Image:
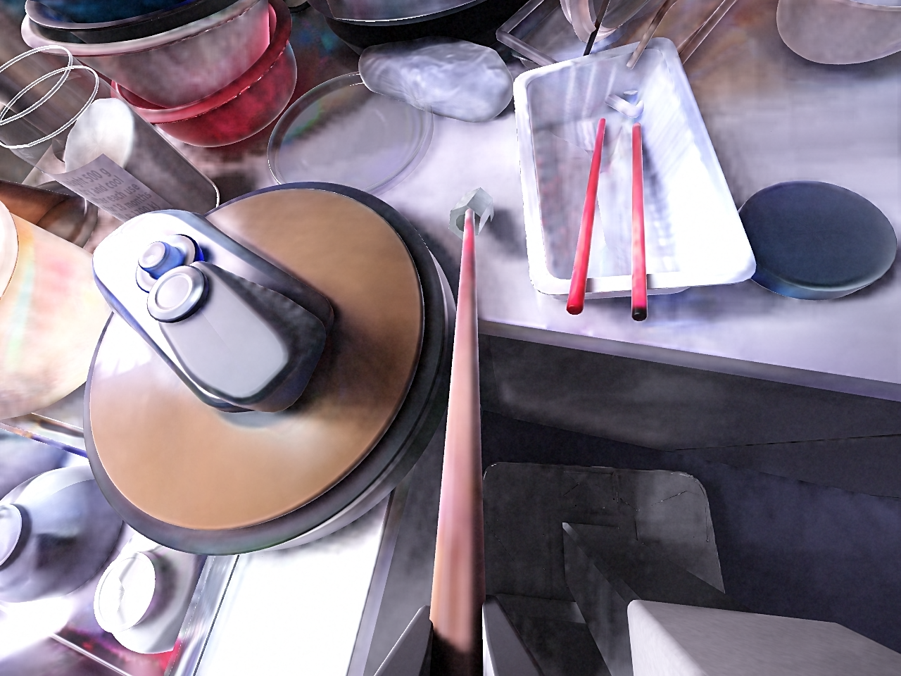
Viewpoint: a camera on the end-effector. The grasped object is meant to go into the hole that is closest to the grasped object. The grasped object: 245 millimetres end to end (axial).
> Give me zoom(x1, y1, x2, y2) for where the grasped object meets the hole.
zoom(420, 160, 520, 260)
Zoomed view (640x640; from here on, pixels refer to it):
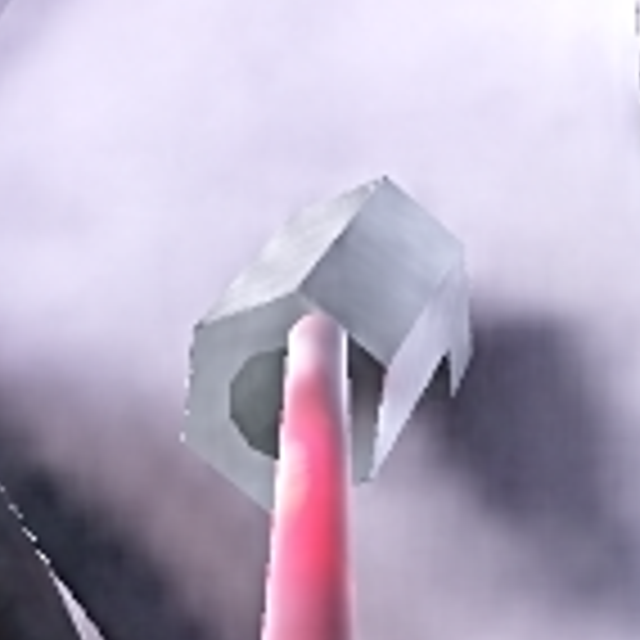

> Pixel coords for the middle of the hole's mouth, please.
[282, 405]

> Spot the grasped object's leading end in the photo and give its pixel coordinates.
[318, 339]

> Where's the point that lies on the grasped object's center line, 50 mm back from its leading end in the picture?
[312, 521]

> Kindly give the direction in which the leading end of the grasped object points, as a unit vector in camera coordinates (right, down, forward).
[0.05, -0.62, 0.78]

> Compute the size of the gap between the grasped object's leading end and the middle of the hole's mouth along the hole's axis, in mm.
2.2 mm

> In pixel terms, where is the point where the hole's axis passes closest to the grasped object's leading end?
[278, 412]

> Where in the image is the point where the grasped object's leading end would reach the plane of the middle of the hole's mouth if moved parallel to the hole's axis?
[322, 333]

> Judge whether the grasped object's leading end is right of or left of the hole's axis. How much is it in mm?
Right, 4.3 mm

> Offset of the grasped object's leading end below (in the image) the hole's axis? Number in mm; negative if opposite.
-8.5

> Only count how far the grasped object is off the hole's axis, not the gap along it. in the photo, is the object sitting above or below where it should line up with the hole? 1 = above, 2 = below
1

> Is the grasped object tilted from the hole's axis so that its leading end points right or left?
Left
